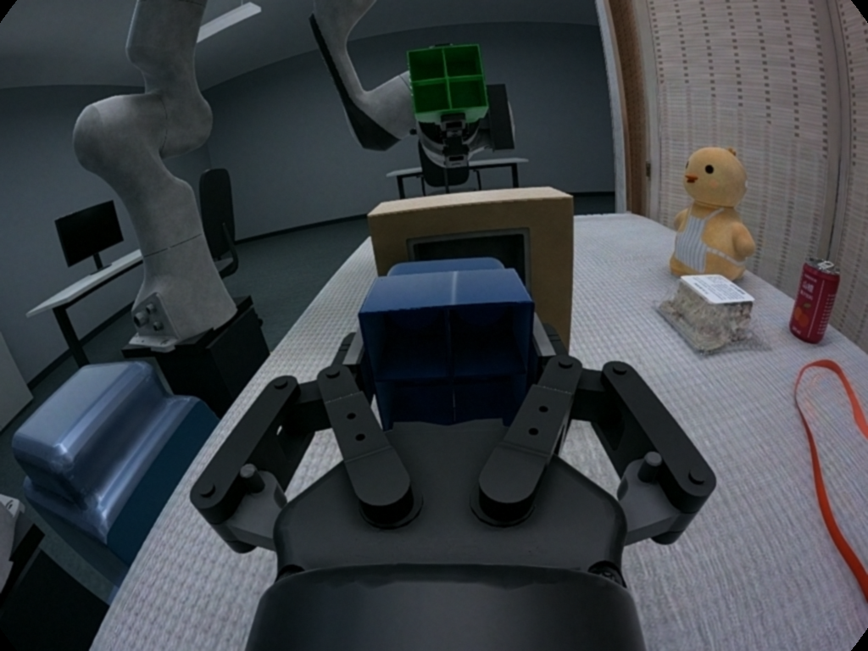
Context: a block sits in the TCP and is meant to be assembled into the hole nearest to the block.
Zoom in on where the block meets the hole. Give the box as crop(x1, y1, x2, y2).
crop(250, 150, 550, 450)
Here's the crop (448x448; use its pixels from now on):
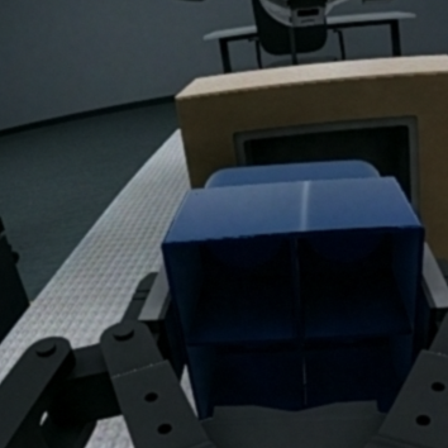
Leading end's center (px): (296, 244)
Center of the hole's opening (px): (333, 208)
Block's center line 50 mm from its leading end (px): (298, 324)
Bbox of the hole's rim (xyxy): [242, 124, 412, 285]
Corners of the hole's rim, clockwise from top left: (242, 140), (408, 124), (412, 271), (264, 285)
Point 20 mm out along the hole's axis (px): (336, 229)
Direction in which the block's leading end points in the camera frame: [0.03, -0.47, 0.88]
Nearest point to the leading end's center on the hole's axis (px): (338, 238)
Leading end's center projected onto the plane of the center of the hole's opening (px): (296, 213)
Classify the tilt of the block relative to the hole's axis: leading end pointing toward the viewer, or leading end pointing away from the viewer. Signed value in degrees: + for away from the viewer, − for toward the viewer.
-1
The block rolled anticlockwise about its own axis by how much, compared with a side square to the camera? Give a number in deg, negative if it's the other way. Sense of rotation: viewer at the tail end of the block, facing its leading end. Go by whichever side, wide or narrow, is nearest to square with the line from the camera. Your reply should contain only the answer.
3
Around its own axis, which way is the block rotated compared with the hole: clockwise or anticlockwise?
Clockwise
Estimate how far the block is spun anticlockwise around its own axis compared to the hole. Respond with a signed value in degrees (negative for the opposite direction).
-2
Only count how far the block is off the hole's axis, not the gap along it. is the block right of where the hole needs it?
no
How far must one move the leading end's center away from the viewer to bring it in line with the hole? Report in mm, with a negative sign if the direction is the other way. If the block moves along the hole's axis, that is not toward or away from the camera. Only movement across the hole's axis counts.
0
